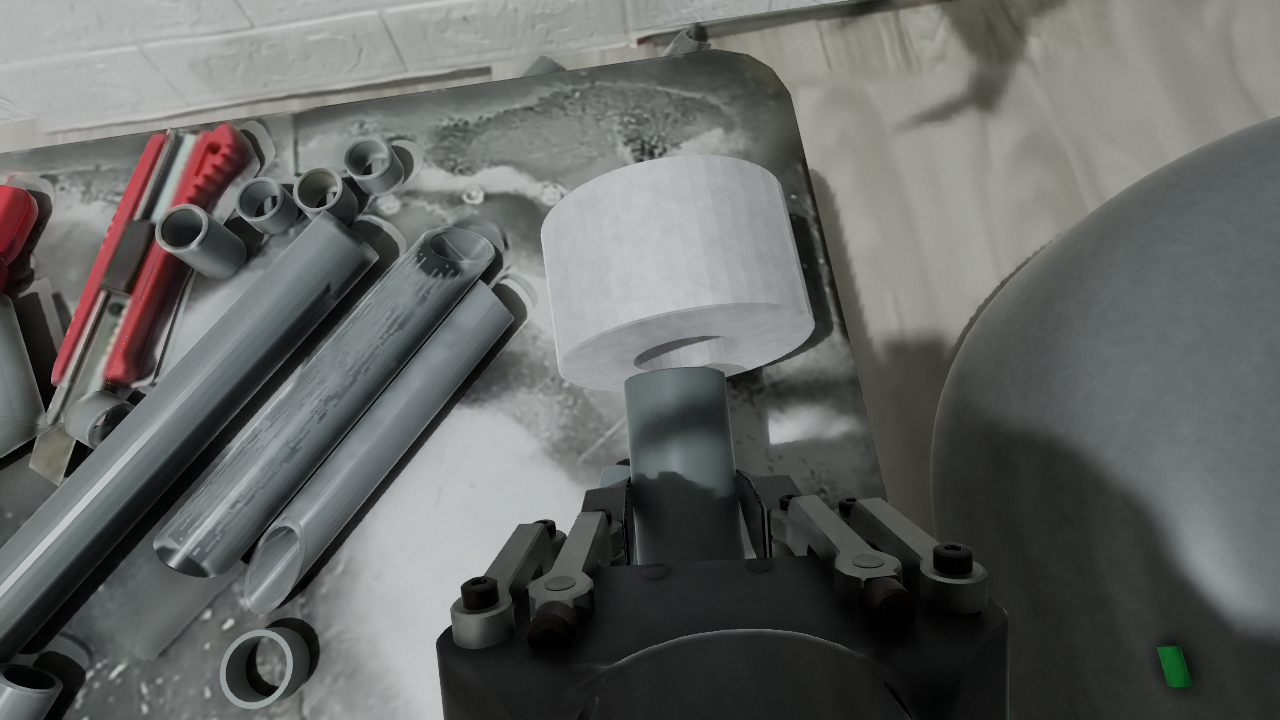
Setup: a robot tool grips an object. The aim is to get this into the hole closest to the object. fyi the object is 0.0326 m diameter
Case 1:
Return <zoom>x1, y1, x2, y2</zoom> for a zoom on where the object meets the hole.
<zoom>550, 260, 880, 590</zoom>
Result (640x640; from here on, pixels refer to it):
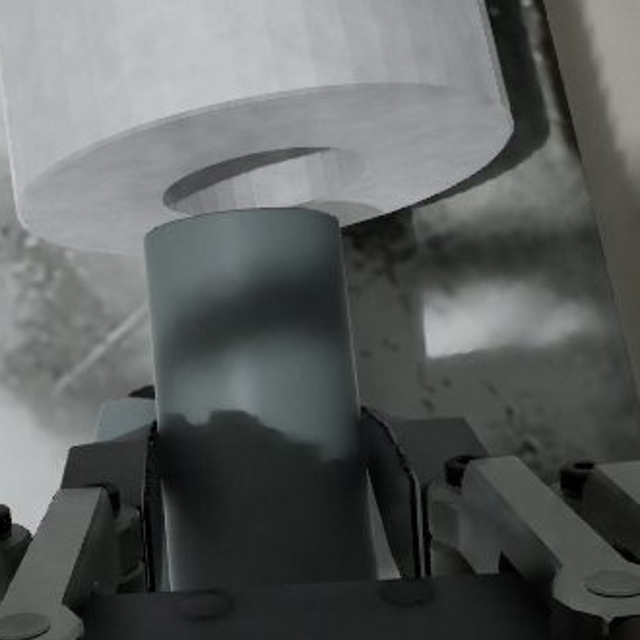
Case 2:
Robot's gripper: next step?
Tilt the object's back end 5° to the right and 3° toward the viewer, pivoting on its leading end. Move the object 5 mm to the right and 2 mm away from the viewer. Then slide it straight in.
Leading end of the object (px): (240, 229)
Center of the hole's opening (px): (265, 183)
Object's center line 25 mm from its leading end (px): (255, 379)
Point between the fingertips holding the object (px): (258, 428)
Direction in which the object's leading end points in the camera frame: [-0.08, -0.97, 0.23]
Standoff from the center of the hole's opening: 8 mm
